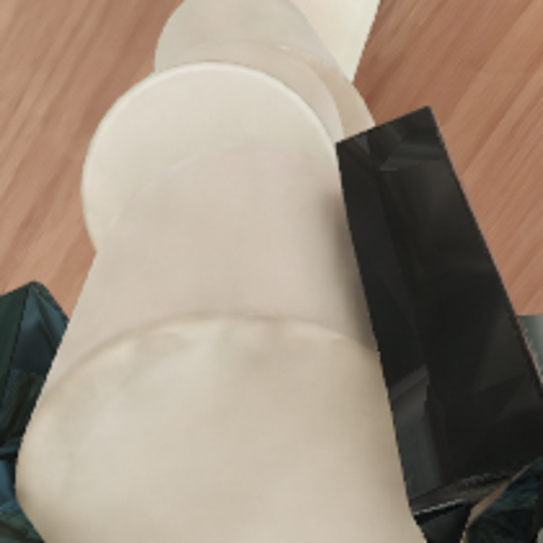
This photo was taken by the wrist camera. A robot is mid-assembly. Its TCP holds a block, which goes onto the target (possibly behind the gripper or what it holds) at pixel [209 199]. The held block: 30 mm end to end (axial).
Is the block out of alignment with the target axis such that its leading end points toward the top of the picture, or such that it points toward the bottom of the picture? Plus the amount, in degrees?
9 degrees up

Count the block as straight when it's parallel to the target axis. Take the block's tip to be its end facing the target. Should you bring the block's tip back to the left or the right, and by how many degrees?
The right, 3°

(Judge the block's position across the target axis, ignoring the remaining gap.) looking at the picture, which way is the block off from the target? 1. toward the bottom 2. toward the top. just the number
1
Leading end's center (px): (255, 299)
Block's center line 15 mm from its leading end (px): (249, 389)
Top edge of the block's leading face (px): (255, 142)
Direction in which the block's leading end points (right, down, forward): [0.04, -0.49, 0.87]
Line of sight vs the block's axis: 27 degrees
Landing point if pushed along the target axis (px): (271, 237)
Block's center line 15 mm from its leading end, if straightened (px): (239, 362)
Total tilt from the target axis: 9 degrees
